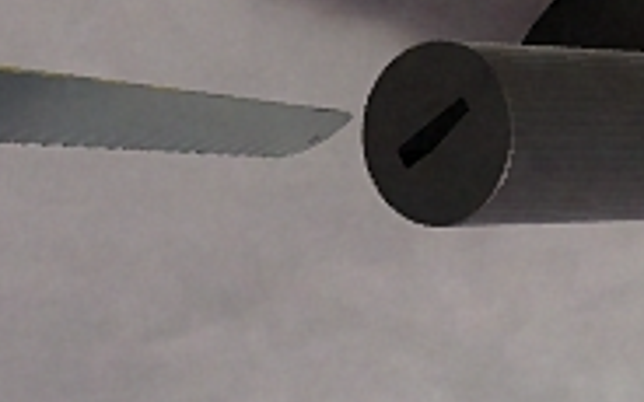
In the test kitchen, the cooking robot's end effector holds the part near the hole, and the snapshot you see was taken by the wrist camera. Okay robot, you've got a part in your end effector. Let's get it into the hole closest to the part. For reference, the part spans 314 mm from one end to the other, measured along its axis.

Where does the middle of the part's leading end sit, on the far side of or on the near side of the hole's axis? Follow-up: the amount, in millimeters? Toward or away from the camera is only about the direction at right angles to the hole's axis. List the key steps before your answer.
Leading end at (327, 136), hole at (434, 133)
Gap along the axis ≈ 29.0 mm
Pushed straight in, it lands at (449, 137)
Its miss has a component of 15.4 px to the near side
Scale that way ≈ 5.42 px/mm
Offset = 15.4 / 5.42 = 2.8 mm
Answer: Near side, 2.8 mm
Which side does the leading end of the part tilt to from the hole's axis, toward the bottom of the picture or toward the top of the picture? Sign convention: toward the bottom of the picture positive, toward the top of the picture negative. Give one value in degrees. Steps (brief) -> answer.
Leading end at (327, 136)
50 mm back along its center line: (208, 125)
If it were straight, that would be at (77, 133)
The difference has a component of 9.4 px toward the top of the picture
At about 8.06 px/mm, that's 9.4 / 8.06 = 1.2 mm
Its rear end leans asin(1.2 / 50) = 1° that way, so its leading end points toward the bottom of the picture
Answer: 1
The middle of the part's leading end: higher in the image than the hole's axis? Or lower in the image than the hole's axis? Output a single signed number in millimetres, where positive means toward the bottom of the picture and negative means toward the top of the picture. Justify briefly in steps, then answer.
Leading end at (327, 136), hole at (434, 133)
Gap along the axis ≈ 29.0 mm
Pushed straight in, it lands at (449, 137)
Its miss has a component of 3.9 px toward the bottom of the picture
Scale that way ≈ 6.69 px/mm
Offset = 3.9 / 6.69 = 0.6 mm
Answer: 0.6
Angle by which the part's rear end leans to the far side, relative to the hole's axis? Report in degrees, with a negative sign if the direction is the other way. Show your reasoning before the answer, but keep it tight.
If it were straight, the part would be seen about 39° from end-on
It's seen about 17° from end-on
Its rear end leans 39 - 17 = 22° to the near side, so its leading end points to the far side
Answer: -22
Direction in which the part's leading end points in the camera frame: [0.35, -0.01, 0.94]
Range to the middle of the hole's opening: 38.2 cm
